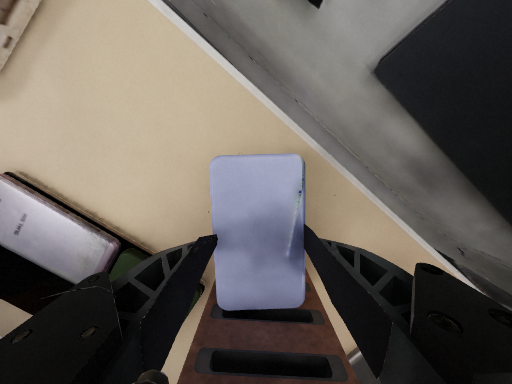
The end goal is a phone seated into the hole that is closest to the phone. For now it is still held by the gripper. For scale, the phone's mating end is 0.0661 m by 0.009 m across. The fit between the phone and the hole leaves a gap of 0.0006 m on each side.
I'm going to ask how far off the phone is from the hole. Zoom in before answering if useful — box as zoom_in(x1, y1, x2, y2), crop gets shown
zoom_in(120, 100, 370, 350)
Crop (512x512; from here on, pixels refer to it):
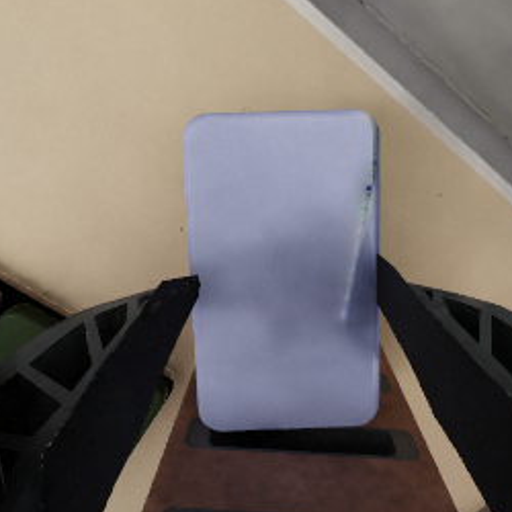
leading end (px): (288, 422)
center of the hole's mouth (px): (301, 438)
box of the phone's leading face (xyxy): [212, 412, 366, 434]
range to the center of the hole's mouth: 15.5 cm
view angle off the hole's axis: 45 degrees
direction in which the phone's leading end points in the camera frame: [0.03, 0.99, 0.11]
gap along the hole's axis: 2.3 mm
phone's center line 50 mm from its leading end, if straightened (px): (297, 298)
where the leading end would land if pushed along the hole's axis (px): (288, 428)
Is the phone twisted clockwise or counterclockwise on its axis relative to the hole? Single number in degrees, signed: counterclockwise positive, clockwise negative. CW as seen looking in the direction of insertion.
1
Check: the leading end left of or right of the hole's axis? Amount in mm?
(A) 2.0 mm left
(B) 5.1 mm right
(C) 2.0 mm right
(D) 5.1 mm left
D
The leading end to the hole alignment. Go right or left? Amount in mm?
right, 5.1 mm
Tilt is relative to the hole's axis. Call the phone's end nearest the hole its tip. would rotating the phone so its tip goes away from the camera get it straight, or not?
yes
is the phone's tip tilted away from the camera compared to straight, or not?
no
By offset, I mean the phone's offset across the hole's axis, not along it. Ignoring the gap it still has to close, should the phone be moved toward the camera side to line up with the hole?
Yes
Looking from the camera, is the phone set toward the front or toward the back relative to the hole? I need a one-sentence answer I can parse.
It is set toward the back.
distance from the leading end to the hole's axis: 6.2 mm
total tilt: 6 degrees
